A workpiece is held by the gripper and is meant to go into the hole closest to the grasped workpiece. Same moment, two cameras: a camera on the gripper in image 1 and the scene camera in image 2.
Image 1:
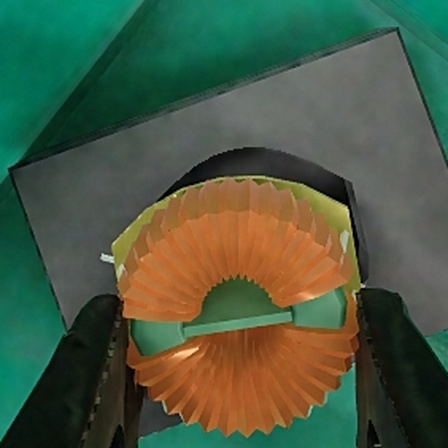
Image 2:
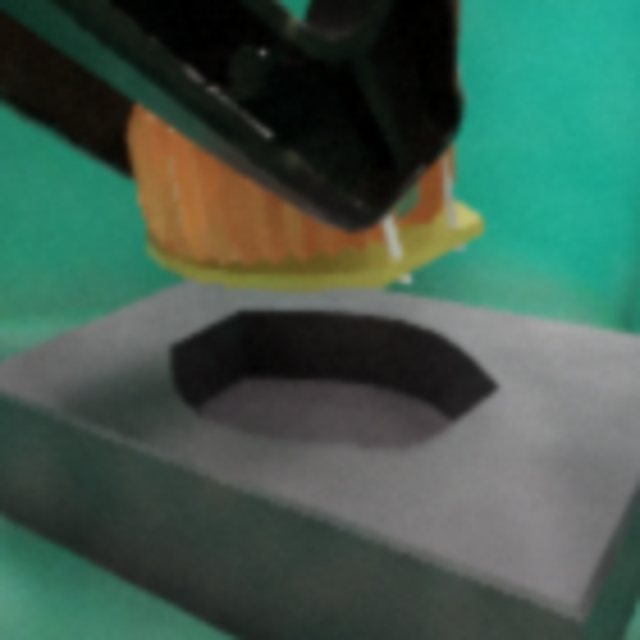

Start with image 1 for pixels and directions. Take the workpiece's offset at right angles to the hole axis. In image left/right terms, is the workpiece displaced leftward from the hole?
Yes

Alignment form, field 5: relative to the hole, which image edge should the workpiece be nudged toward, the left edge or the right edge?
Right edge

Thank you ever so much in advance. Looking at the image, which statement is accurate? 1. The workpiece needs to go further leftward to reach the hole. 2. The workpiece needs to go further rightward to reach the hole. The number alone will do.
2

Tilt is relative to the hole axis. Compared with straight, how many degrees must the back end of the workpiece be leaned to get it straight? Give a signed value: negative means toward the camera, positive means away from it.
-5.0°

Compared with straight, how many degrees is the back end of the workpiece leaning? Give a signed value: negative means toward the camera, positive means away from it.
+5.0°

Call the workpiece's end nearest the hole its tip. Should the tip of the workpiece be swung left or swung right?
It should be swung left.

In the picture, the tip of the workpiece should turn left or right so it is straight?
left
